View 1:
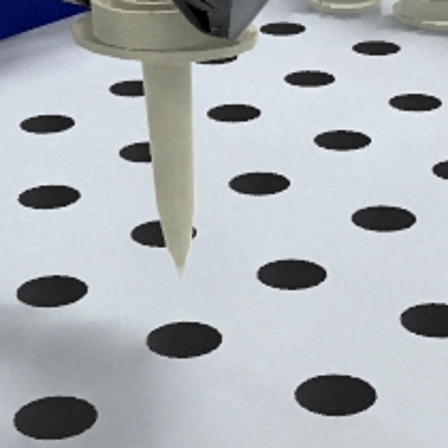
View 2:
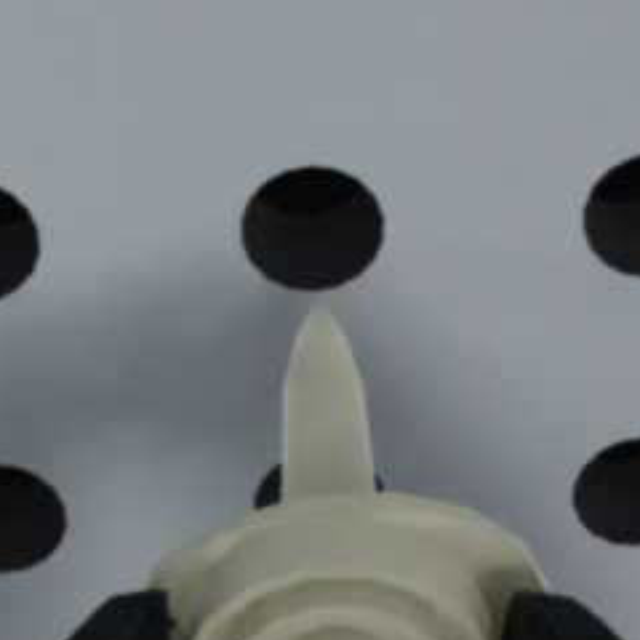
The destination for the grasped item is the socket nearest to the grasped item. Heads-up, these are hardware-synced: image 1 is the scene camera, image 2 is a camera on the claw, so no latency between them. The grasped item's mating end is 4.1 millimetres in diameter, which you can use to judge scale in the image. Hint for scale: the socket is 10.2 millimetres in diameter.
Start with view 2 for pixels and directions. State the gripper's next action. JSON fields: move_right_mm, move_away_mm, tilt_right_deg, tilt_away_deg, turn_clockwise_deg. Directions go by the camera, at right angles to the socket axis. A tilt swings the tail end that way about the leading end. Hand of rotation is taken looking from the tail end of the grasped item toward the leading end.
{"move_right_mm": -0.1, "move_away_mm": -0.2, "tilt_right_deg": 1, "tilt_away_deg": -1, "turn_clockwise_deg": 0}
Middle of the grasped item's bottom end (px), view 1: x=181, y=279
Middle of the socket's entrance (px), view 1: x=184, y=339
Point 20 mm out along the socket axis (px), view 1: x=178, y=201
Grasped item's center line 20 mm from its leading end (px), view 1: x=171, y=135
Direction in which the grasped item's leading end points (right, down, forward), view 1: [0.04, 0.88, 0.48]
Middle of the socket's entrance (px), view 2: x=312, y=229
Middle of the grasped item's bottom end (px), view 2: x=318, y=298
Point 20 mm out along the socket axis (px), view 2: x=323, y=386
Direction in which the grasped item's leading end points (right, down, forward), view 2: [-0.03, -0.51, 0.86]
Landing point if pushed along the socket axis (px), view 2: x=313, y=232
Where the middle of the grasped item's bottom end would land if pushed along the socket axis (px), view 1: x=183, y=340
